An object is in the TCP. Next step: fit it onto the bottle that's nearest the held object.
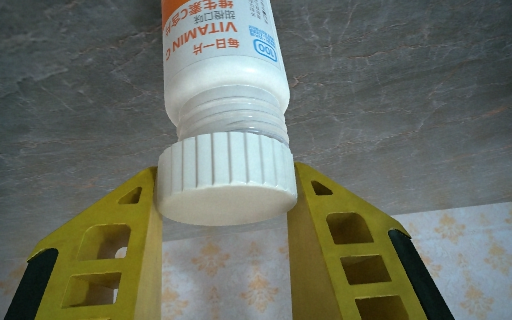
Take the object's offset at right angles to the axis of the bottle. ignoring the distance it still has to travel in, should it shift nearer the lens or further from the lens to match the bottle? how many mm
further from the lens, 3 mm

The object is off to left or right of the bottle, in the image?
Left

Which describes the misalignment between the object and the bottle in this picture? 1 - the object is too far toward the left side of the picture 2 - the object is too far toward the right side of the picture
1

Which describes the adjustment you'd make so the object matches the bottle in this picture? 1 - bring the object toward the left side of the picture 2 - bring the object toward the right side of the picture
2

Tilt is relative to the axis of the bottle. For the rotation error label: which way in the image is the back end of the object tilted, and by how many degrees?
Left, 4°

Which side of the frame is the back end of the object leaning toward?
Left
